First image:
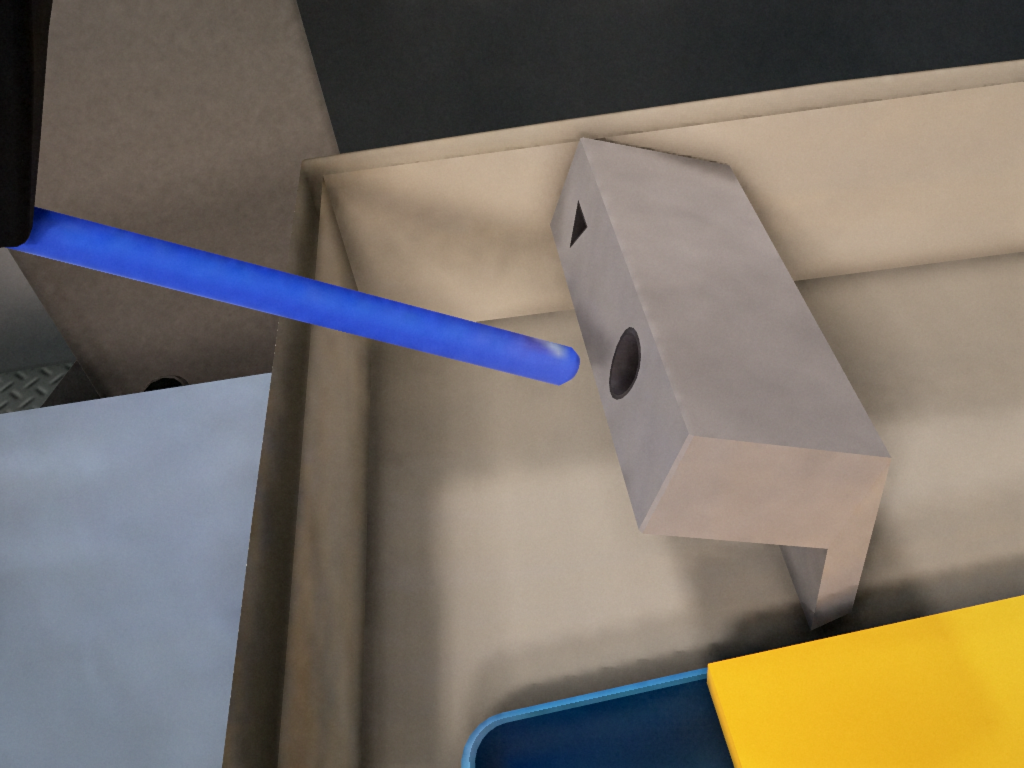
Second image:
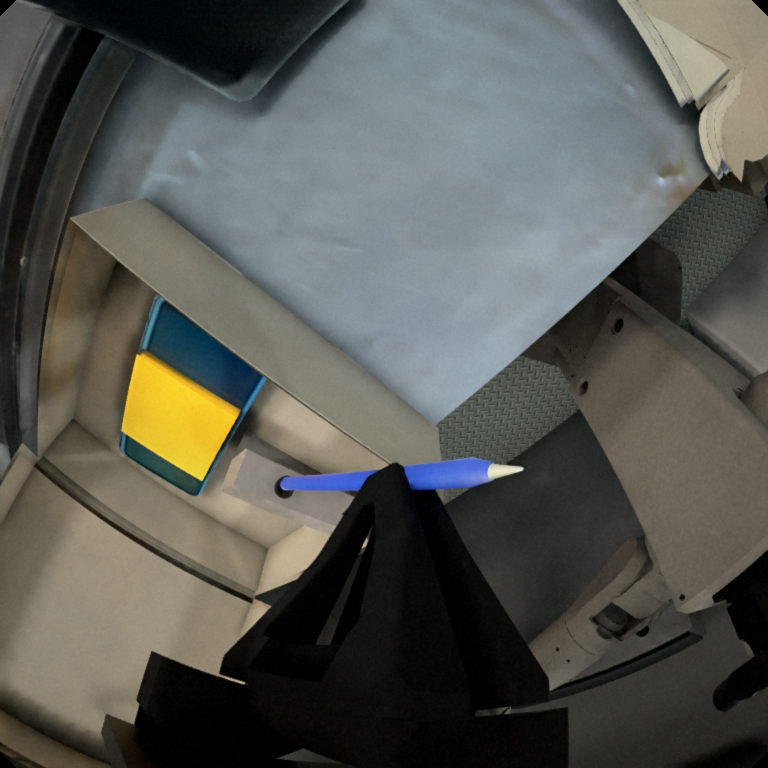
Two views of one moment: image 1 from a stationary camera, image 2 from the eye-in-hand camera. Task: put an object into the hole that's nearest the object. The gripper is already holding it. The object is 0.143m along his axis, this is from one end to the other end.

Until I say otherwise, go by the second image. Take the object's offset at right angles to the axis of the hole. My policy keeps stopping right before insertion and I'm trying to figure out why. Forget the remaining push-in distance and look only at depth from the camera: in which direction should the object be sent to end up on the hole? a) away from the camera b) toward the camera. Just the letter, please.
a

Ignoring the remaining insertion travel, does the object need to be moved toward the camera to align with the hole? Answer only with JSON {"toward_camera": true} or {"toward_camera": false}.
{"toward_camera": false}

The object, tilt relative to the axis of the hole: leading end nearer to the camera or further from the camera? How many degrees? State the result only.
Further, 1°

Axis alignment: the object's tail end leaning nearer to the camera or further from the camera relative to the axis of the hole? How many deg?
Nearer, 1°
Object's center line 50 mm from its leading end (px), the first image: (285, 295)

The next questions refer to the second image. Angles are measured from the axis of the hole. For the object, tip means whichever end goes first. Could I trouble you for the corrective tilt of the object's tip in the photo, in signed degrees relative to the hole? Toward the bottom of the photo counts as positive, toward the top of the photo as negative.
+7°

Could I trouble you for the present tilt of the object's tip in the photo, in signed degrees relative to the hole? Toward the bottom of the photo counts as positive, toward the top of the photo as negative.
-7°
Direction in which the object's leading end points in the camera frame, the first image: [0.93, 0.23, 0.30]

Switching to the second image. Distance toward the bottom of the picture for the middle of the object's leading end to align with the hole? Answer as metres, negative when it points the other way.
0.0017
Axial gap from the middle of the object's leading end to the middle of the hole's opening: 0.0103 m
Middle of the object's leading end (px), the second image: (284, 483)
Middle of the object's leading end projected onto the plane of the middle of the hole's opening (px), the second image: (278, 485)
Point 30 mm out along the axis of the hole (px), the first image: (459, 345)
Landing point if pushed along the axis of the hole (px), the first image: (631, 376)
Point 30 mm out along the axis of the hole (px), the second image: (306, 479)
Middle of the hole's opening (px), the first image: (624, 366)
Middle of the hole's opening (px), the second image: (284, 486)
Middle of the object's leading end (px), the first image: (575, 369)
